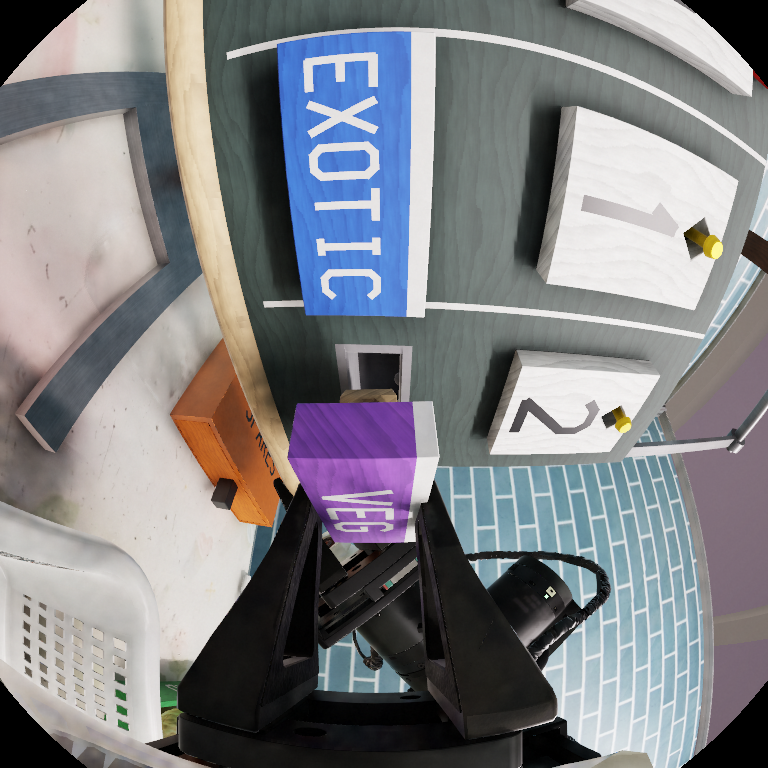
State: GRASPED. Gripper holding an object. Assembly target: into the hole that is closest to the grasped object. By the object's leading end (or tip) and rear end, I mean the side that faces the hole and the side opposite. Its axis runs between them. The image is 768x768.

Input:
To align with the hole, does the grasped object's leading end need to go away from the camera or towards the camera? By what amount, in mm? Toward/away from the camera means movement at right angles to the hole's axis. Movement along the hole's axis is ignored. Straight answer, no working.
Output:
2 mm away
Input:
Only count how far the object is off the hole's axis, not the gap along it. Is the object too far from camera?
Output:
No
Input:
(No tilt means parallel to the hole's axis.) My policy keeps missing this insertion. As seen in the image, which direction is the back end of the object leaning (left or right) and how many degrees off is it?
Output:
Right, 5 degrees
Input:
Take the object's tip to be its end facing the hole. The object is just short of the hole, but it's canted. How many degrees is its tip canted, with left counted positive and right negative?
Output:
+5°
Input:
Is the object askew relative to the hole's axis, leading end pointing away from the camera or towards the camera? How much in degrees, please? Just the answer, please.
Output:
5 deg towards
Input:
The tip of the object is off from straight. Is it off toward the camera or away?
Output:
toward
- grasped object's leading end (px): (371, 421)
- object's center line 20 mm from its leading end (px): (370, 469)
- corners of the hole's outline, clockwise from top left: (346, 352), (401, 354), (398, 427), (354, 425)
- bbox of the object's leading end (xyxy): [343, 387, 393, 448]
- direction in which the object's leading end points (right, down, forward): [-0.01, -0.75, 0.66]
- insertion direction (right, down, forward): [0.06, -0.68, 0.73]
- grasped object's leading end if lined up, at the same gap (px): (371, 424)
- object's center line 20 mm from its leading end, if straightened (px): (366, 467)
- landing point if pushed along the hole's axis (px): (374, 390)
